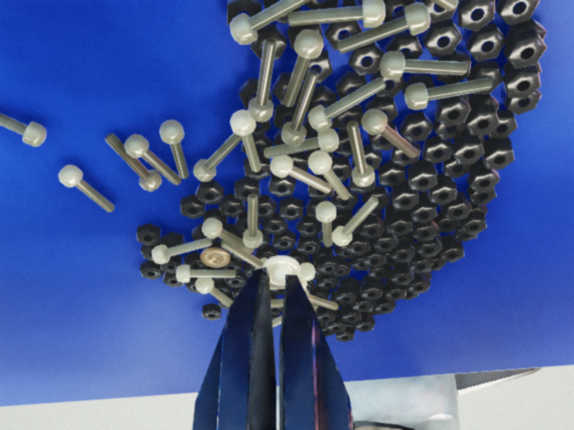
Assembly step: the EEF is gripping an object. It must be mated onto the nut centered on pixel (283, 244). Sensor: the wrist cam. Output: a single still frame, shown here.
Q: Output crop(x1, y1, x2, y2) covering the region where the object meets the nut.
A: crop(220, 180, 340, 300)
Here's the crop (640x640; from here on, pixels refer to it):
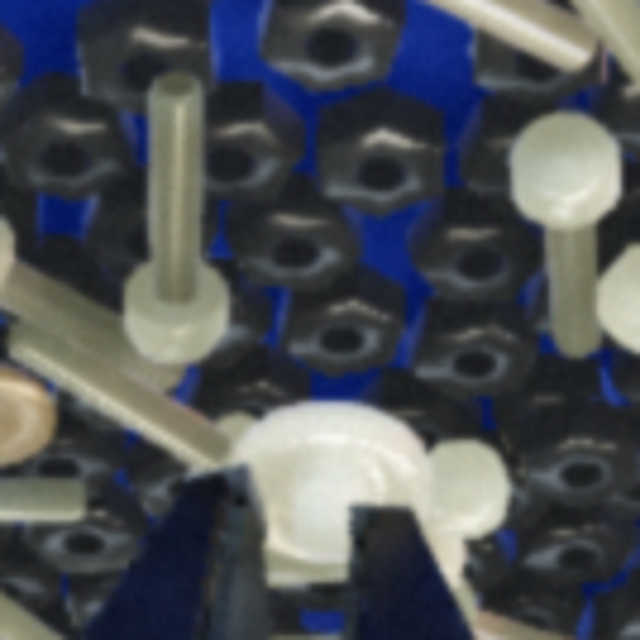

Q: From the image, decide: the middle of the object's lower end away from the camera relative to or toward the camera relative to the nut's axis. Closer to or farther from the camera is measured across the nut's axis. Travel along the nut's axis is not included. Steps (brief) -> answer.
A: Leading end at (330, 473), nut at (341, 340)
Gap along the axis ≈ 14.1 mm
Pushed straight on, it lands at (332, 285)
Its miss has a component of 55.8 px toward the camera
Scale that way ≈ 10.39 px/mm
Offset = 55.8 / 10.39 = 5.4 mm
=> Toward

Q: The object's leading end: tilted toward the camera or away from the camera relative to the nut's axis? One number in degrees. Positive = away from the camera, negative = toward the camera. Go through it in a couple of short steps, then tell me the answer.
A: Leading end at (330, 473)
10 mm back along its center line: (323, 605)
If it were straight, that would be at (329, 621)
The difference has a component of 14.4 px toward the camera
At about 10.21 px/mm, that's 14.4 / 10.21 = 1.4 mm
Its back end leans asin(1.4 / 10) = 8° that way, so its leading end points away from the camera
=> +8
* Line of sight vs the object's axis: 46 degrees
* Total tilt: 8 degrees
